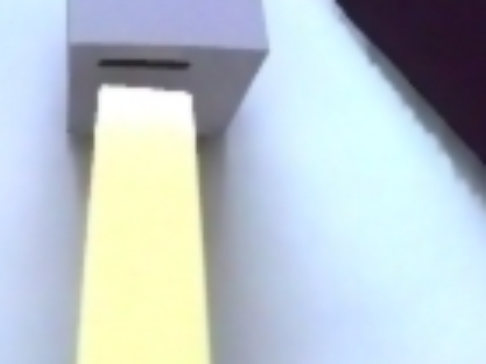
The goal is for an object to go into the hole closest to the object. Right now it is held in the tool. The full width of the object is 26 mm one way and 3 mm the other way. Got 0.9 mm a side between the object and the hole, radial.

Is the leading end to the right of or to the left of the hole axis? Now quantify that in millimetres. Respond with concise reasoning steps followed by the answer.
Leading end at (145, 93), hole at (144, 64)
Gap along the axis ≈ 12.2 mm
Pushed straight in, it lands at (143, 57)
Its miss has a component of 0.5 px left
Scale that way ≈ 3.42 px/mm
Offset = 0.5 / 3.42 = 0.1 mm
So: 0.1 mm left
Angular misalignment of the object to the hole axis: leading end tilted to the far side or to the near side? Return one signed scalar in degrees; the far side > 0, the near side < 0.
27
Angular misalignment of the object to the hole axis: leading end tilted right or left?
Right
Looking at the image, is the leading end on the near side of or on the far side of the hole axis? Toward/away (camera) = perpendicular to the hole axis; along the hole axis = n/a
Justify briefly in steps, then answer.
Leading end at (145, 93), hole at (144, 64)
Gap along the axis ≈ 12.2 mm
Pushed straight in, it lands at (143, 57)
Its miss has a component of 6.3 px to the near side
Scale that way ≈ 1.77 px/mm
Offset = 6.3 / 1.77 = 3.6 mm
So: Near side
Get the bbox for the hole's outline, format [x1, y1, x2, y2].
[97, 59, 191, 68]
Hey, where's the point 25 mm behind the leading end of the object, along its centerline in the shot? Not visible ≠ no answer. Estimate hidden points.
(145, 146)
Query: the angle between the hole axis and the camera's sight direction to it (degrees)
58
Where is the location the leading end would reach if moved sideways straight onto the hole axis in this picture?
(146, 99)
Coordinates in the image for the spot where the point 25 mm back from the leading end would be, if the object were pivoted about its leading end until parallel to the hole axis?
(150, 172)
